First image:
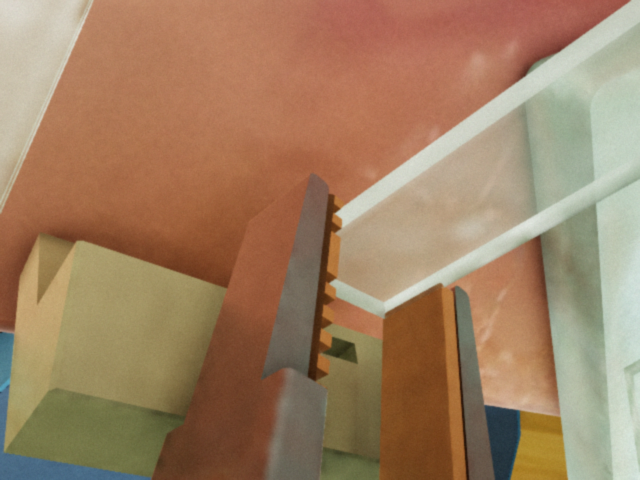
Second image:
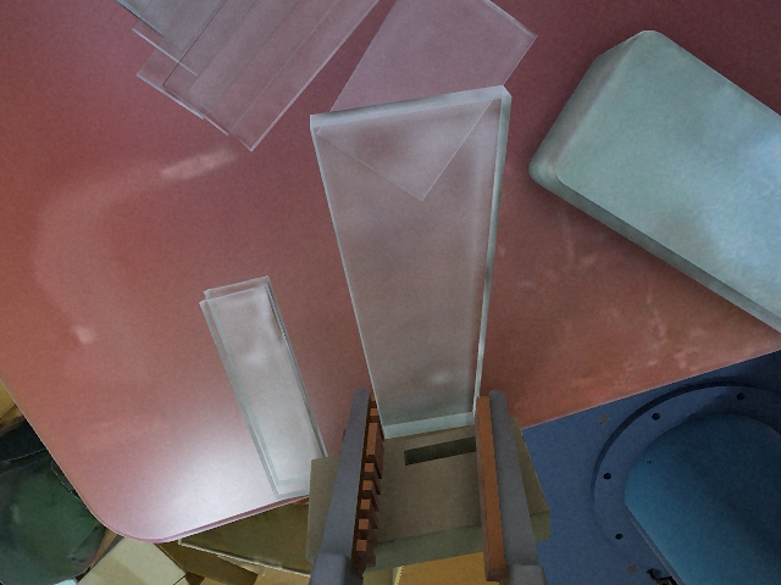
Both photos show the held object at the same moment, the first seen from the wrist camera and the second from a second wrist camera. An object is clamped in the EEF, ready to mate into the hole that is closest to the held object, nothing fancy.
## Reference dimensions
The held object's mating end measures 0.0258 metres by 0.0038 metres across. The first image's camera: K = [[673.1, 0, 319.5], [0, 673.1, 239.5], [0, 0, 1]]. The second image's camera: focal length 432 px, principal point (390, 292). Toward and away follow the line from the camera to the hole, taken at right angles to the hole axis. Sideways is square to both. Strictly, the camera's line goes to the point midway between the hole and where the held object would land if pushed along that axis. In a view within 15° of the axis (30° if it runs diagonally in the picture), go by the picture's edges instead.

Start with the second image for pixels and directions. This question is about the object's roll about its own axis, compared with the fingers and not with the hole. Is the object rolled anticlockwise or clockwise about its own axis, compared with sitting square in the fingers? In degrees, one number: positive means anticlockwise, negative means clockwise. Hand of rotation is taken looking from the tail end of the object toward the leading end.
+11
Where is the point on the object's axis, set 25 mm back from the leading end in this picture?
(425, 377)
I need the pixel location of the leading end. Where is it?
(429, 425)
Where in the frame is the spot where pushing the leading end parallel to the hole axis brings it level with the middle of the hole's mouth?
(438, 451)
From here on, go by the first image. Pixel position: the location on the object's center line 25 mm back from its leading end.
(446, 217)
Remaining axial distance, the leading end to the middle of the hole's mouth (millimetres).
15.2 mm
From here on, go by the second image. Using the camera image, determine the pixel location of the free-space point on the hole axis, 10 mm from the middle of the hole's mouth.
(441, 432)
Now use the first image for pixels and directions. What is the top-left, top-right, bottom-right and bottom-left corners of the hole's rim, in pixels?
(239, 306), (354, 343), (358, 364), (239, 328)
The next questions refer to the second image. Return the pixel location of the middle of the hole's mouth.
(447, 449)
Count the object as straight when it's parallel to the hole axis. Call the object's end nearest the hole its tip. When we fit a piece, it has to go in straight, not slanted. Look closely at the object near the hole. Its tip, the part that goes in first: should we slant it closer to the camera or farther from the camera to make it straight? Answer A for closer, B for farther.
A
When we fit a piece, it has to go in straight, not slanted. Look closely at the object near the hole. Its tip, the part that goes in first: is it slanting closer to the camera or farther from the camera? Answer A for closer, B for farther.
B
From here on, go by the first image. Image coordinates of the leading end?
(335, 287)
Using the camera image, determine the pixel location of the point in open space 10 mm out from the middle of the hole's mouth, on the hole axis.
(331, 308)
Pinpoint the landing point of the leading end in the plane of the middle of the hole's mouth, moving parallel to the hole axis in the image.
(288, 332)
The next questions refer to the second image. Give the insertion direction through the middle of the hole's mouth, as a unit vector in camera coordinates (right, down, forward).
[0.24, 0.72, 0.65]
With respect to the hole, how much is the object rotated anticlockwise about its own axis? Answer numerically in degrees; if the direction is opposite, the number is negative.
+1
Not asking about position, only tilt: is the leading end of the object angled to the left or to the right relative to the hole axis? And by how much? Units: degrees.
Left, 7°
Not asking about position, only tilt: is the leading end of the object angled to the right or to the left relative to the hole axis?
Left
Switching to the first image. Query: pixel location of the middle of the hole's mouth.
(300, 336)
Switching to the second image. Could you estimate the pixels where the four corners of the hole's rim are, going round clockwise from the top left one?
(403, 450), (488, 433), (493, 447), (405, 465)
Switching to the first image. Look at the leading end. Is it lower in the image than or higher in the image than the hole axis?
Higher
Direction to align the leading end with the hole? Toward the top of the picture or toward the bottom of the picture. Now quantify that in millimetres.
Down, 2.1 mm
